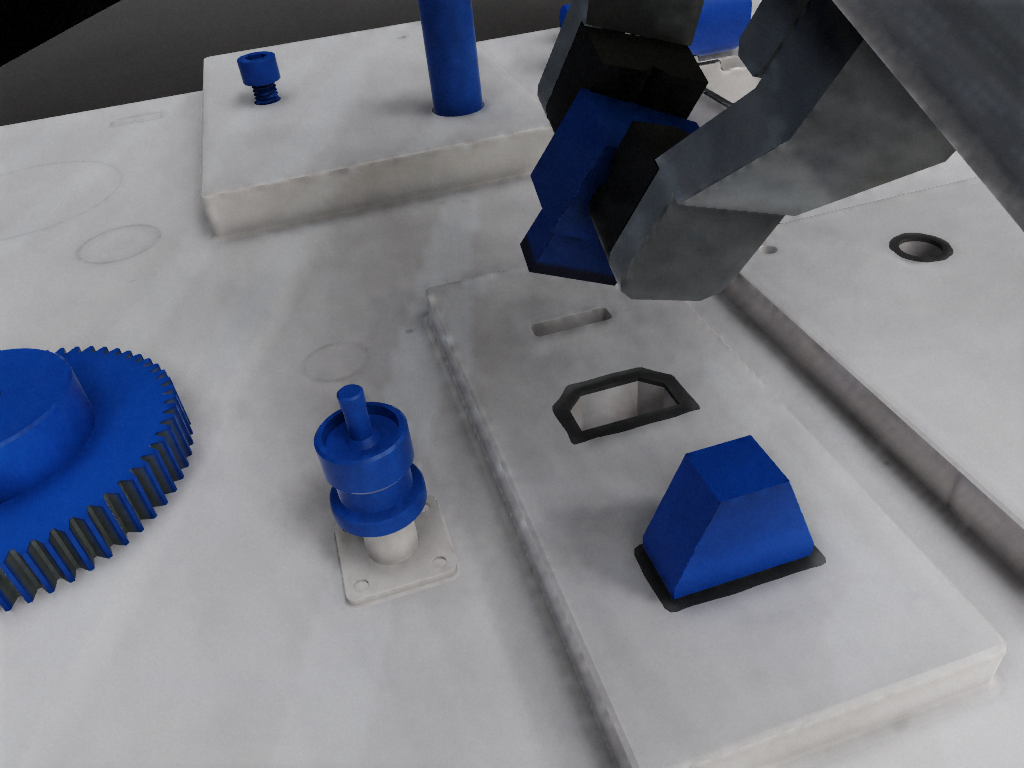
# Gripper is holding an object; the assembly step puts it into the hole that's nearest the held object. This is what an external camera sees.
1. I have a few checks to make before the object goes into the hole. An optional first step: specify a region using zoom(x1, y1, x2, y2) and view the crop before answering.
zoom(430, 140, 800, 510)
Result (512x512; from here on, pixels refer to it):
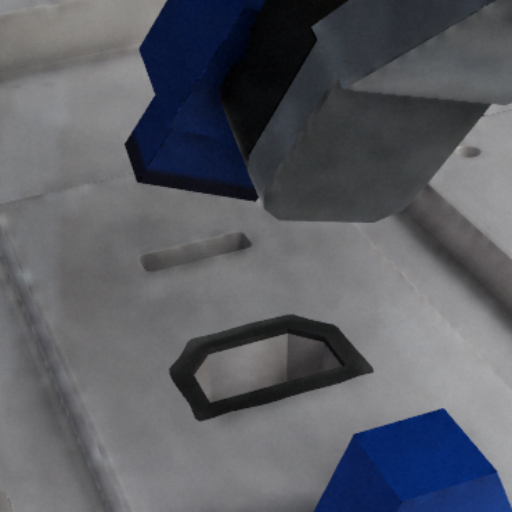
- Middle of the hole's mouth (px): (264, 360)
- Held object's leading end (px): (189, 166)
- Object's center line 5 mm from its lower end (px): (210, 136)
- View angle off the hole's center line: 50°
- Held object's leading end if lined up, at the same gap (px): (263, 182)
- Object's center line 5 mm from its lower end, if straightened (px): (187, 128)
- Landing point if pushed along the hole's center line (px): (198, 341)

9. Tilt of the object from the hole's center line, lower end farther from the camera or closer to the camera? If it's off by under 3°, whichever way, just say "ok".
Farther

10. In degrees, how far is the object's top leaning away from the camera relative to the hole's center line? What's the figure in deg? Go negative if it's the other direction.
-10

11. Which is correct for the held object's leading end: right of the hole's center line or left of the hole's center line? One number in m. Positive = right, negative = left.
-0.0085

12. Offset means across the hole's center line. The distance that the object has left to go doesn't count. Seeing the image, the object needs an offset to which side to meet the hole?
The right

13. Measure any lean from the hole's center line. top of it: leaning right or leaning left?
right

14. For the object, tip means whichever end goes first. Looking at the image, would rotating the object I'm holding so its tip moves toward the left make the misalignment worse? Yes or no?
Yes

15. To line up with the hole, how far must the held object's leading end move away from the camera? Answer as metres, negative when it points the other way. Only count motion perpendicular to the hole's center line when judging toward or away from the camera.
-0.0042
